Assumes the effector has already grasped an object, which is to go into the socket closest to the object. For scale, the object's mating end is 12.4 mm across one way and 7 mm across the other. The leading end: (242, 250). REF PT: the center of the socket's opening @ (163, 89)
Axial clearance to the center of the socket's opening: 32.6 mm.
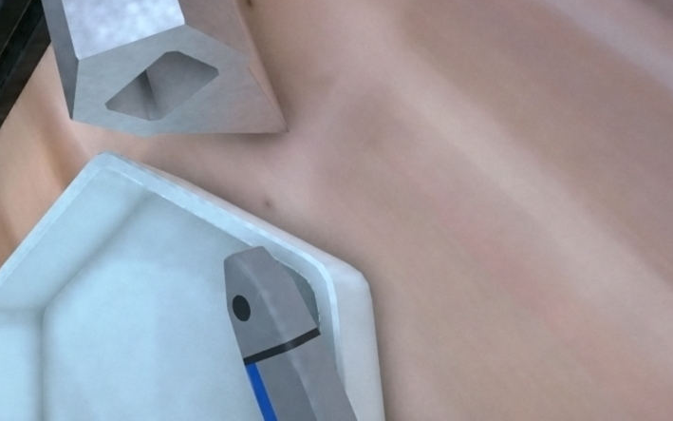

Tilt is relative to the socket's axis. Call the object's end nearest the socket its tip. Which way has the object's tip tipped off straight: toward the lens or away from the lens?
Toward the lens, by 6°.
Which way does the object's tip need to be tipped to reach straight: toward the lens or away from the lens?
Away from the lens, by 6°.
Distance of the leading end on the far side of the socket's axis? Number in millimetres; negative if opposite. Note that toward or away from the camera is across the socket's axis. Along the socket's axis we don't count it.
-2.0
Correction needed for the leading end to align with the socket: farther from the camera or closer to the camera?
Farther
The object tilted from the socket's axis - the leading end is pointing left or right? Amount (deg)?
Left, 4°
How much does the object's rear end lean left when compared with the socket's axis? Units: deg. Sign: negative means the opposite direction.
-4
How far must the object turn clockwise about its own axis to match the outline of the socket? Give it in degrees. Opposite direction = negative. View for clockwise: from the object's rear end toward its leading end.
14
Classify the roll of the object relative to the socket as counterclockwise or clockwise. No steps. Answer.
Counterclockwise
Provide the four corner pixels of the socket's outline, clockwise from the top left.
(100, 107), (170, 47), (224, 71), (156, 122)
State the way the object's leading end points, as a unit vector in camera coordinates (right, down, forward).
[-0.39, -0.90, 0.19]
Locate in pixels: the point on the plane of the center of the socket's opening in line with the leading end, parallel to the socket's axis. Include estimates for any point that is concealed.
(185, 76)
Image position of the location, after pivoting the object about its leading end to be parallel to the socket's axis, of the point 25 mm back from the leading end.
(297, 416)
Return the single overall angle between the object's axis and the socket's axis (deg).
7°
